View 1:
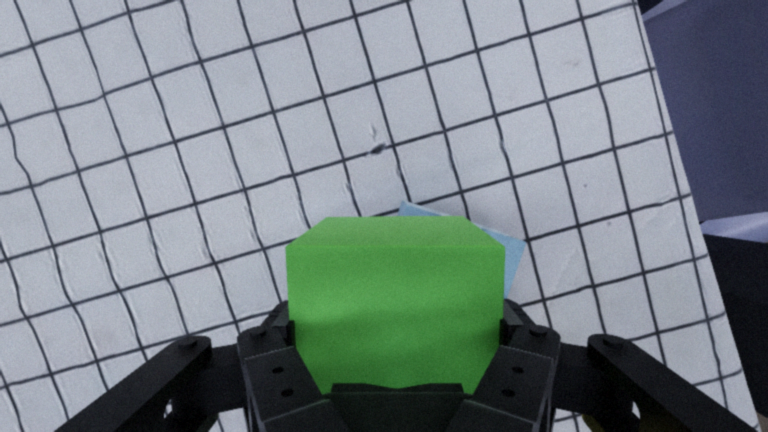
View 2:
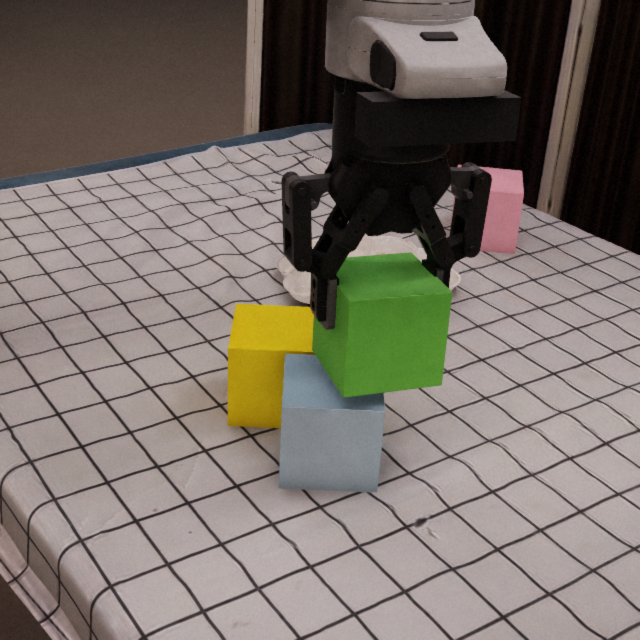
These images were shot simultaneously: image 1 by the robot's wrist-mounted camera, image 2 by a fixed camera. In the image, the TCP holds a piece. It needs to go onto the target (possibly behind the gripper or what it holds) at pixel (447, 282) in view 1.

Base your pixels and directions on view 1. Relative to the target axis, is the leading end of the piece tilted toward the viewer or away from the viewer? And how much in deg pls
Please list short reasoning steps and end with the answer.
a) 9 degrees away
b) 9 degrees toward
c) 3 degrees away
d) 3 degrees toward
Leading end at (395, 281)
50 mm back along its center line: (395, 321)
If it were straight, that would be at (397, 314)
The difference has a component of 5.5 px away from the viewer
At about 2.49 px/mm, that's 5.5 / 2.49 = 2.2 mm
Its back end leans asin(2.2 / 50) = 3° that way, so its leading end points toward the viewer
Answer: d
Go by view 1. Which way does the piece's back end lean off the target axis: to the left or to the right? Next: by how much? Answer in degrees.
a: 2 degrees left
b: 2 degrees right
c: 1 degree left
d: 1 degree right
a
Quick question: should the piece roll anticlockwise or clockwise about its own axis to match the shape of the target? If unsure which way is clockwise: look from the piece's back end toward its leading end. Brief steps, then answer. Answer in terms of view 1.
Across its leading end, its midline runs from (328, 281) to (462, 280)
Matched to the target, that would run from (330, 261) to (458, 300)
So it's rolled about 18° anticlockwise
Answer: clockwise
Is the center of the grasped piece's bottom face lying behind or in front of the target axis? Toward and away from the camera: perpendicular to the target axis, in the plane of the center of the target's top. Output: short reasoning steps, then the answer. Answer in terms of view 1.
View 1: leading end at (395, 281), target at (447, 282)
View 2: leading end at (374, 367), target at (333, 380)
Let g be the gap along the axis, d the offset away from view 1's camera, and s the offset to the right in view 1
s ≈ -26.5 mm
In view 1 it looks -14.5 mm out along the axis: 0.31 g + 0.93 d + 0.2 s = -14.5
In view 2 it looks 10.9 mm out along the axis: 0.85 g + 0.41 d - 0.33 s = 10.9
Solving: g = 8.7 mm, d = -12.8 mm
Answer: in front
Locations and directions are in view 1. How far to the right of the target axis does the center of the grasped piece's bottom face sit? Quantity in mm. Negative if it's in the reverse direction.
-26.5
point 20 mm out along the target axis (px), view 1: (453, 293)
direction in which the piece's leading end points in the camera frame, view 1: [0.03, -0.13, 0.99]
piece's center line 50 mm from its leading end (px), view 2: (380, 303)
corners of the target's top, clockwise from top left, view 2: (284, 352), (380, 357), (385, 411), (280, 406)
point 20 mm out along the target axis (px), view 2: (334, 356)
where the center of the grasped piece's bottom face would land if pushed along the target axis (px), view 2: (374, 378)
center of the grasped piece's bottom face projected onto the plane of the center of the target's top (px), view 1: (394, 276)
